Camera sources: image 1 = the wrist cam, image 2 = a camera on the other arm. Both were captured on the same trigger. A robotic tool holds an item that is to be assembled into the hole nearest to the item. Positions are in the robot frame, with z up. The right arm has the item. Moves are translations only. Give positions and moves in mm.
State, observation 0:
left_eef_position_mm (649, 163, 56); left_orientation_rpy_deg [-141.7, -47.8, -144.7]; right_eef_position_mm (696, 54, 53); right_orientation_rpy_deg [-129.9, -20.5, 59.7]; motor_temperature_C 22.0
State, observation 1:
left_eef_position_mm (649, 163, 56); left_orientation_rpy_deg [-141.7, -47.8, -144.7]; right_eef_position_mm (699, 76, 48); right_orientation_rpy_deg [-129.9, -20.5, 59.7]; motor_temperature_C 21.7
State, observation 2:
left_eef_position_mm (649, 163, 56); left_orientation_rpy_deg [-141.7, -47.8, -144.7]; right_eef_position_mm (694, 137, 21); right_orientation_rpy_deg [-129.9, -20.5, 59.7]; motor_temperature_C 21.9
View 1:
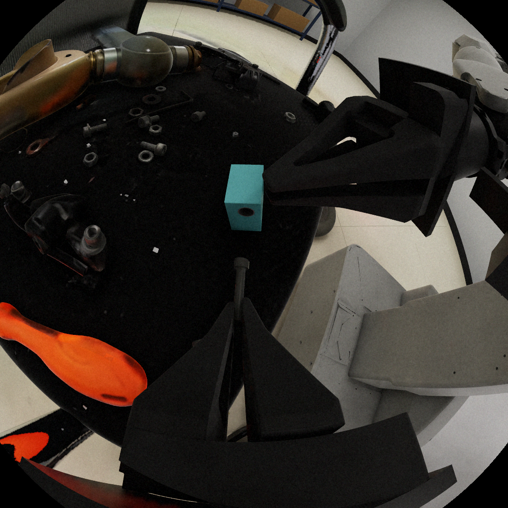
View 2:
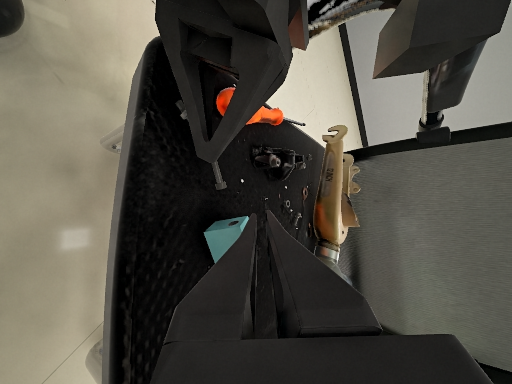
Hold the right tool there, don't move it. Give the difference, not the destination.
(0, 0, 0)
